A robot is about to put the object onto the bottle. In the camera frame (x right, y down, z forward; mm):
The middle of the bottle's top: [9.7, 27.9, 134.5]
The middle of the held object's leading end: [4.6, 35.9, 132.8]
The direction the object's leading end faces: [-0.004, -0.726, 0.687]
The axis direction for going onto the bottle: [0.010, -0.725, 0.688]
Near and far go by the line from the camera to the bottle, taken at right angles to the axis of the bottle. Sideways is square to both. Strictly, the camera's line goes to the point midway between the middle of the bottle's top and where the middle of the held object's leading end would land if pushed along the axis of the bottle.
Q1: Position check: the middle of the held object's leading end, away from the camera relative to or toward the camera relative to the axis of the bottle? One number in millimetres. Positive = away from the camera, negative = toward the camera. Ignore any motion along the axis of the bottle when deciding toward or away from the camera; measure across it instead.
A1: 4.0
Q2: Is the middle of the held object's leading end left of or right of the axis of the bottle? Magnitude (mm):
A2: 5.3 mm left
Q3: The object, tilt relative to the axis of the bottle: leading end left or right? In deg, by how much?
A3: 0.8 deg left
